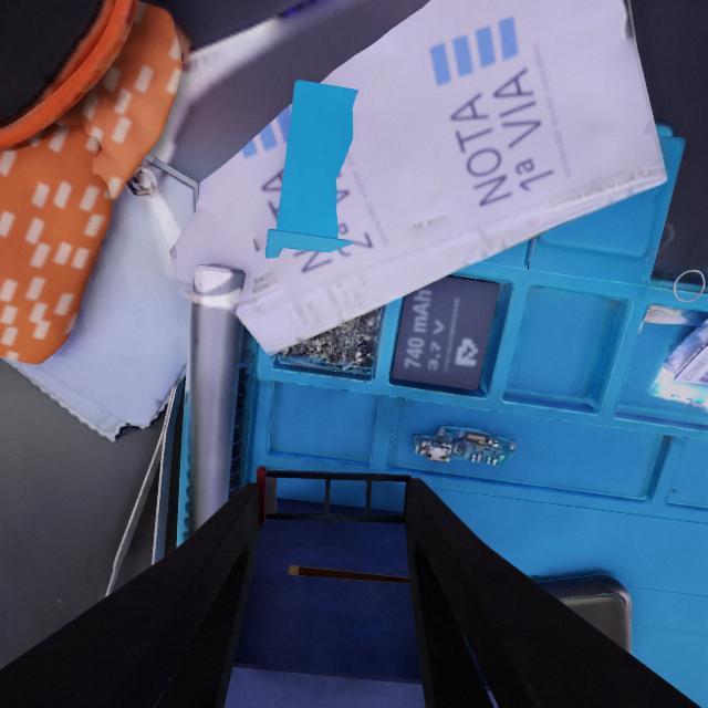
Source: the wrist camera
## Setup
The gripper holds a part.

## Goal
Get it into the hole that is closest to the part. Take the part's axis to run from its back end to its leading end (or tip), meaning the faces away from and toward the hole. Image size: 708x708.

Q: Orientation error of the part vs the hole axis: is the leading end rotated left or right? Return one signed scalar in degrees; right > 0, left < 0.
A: +5
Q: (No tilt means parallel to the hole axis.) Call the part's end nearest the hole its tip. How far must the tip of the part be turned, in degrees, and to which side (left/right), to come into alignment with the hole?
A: 5 degrees, left
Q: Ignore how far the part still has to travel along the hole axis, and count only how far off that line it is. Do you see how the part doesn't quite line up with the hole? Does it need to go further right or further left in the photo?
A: It needs to go further right.
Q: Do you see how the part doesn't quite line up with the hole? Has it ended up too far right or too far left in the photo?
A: It's ended up too far left.
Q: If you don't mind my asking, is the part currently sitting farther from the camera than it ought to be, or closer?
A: closer
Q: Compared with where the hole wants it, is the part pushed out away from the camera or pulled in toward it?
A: Pulled in
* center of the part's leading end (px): (332, 525)
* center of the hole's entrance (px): (365, 577)
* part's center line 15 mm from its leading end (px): (334, 474)
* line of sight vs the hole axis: 49 deg
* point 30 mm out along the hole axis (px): (380, 492)
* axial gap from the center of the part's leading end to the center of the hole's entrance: 24.7 mm
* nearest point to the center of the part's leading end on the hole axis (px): (377, 508)
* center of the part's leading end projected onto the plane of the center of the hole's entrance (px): (321, 600)
